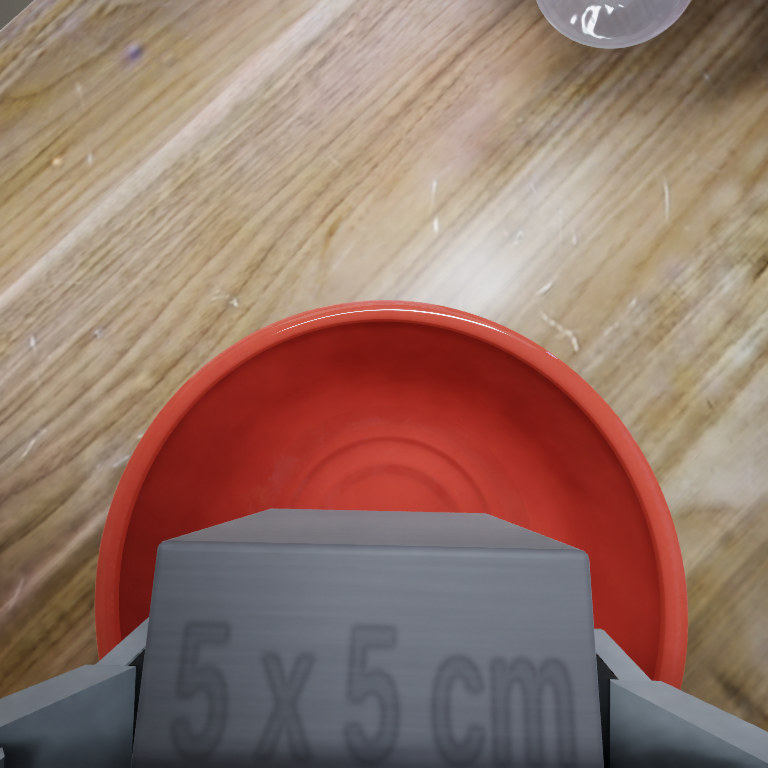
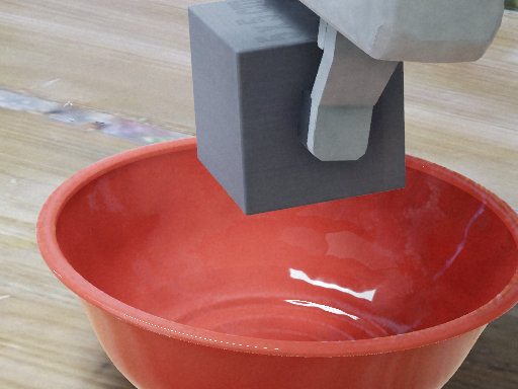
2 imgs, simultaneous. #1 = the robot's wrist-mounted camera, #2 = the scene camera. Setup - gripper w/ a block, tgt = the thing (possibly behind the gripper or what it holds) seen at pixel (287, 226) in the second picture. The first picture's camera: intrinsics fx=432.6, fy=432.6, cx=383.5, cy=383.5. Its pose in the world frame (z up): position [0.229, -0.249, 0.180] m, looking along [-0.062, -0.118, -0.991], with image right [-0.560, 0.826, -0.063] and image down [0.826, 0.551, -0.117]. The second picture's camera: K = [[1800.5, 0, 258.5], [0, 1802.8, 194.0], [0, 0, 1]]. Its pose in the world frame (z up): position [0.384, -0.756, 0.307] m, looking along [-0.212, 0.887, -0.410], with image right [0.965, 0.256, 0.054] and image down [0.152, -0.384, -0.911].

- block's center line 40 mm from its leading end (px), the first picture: (370, 731)
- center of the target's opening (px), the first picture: (378, 588)
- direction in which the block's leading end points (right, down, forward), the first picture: [0.00, 0.20, 0.98]
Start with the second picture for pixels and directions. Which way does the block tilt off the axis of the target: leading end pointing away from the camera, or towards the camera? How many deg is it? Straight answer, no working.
towards, 1°
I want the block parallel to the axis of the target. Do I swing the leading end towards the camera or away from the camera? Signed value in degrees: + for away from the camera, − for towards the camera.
+1
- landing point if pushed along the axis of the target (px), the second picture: (295, 224)
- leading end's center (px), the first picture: (375, 630)
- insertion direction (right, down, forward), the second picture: [-0.05, 0.91, 0.41]
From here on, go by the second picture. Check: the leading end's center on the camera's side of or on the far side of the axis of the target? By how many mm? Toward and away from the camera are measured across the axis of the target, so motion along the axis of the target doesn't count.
far side, 1.9 mm
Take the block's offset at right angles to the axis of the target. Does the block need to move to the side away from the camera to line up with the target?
No
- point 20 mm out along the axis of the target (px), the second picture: (291, 170)
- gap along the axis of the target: 18.4 mm
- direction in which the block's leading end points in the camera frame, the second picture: [0.05, 0.92, 0.38]
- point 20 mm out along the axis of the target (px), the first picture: (371, 619)
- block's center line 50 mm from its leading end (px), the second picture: (292, 25)
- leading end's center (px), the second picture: (299, 173)
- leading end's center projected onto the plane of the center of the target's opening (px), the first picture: (381, 600)
